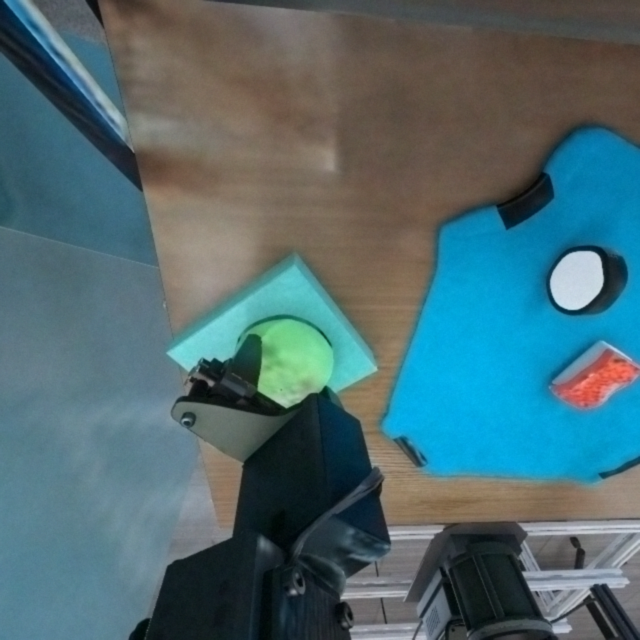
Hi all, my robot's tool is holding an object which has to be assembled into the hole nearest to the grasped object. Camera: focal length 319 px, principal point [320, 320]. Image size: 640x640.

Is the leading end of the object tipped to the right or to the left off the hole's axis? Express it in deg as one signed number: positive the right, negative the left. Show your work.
Leading end at [284, 360]
20 mm back along its center line: [281, 380]
If it were straight, that would be at [282, 381]
The difference has a component of 0.7 px to the left
At about 1.67 px/mm, that's 0.7 / 1.67 = 0.4 mm
Its tail end leans asin(0.4 / 20) = 1° that way, so its leading end points to the right
Answer: 1

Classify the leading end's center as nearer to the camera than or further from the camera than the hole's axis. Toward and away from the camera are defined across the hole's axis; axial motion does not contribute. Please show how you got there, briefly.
Leading end at [284, 360], hole at [283, 357]
Gap along the axis ≈ 7.2 mm
Pushed straight in, it lands at [284, 353]
Its miss has a component of 4.2 px nearer to the camera
Scale that way ≈ 1.18 px/mm
Offset = 4.2 / 1.18 = 3.6 mm
Answer: Nearer
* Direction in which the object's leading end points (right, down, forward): [-0.02, -0.51, 0.86]
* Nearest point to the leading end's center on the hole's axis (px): [282, 364]
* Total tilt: 1°
